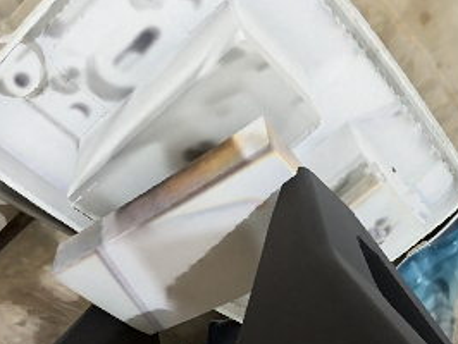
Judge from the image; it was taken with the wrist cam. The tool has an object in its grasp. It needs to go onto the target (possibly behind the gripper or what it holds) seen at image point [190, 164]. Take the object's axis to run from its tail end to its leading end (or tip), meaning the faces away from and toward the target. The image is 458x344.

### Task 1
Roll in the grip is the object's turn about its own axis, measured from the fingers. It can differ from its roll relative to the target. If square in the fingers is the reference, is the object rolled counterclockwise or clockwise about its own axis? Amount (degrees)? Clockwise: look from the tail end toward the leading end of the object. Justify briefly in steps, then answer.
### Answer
Across its leading end, its midline runs from [107, 283] to [310, 173]
Square in the fingers, that would run from [116, 289] to [301, 164]
So it's rolled about 6° clockwise
So: Clockwise, 6°

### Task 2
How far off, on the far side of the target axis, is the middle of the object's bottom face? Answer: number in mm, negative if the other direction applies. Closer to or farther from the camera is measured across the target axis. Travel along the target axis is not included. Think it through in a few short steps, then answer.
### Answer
Leading end at [198, 237], target at [190, 164]
Gap along the axis ≈ 9.0 mm
Pushed straight on, it lands at [193, 204]
Its miss has a component of 40.2 px farther from the camera
Scale that way ≈ 4.14 px/mm
Offset = 40.2 / 4.14 = 9.7 mm
So: 9.7

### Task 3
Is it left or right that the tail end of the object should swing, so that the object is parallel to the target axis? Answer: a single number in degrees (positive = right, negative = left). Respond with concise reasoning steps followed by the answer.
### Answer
Leading end at [198, 237]
10 mm back along its center line: [197, 279]
If it were straight, that would be at [204, 279]
The difference has a component of 6.4 px left
At about 6.18 px/mm, that's 6.4 / 6.18 = 1.0 mm
Its tail end leans asin(1.0 / 10) = 6° that way, so its leading end points right
So: 6

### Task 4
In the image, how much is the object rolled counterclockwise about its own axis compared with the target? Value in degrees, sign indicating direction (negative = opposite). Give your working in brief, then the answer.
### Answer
Across its leading end, its midline runs from [107, 283] to [310, 173]
Matched to the target, that would run from [115, 289] to [302, 165]
So it's rolled about 6° clockwise
So: -6
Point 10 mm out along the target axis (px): [195, 199]
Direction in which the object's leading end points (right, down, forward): [-0.01, -0.44, 0.90]
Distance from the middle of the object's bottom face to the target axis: 9.7 mm
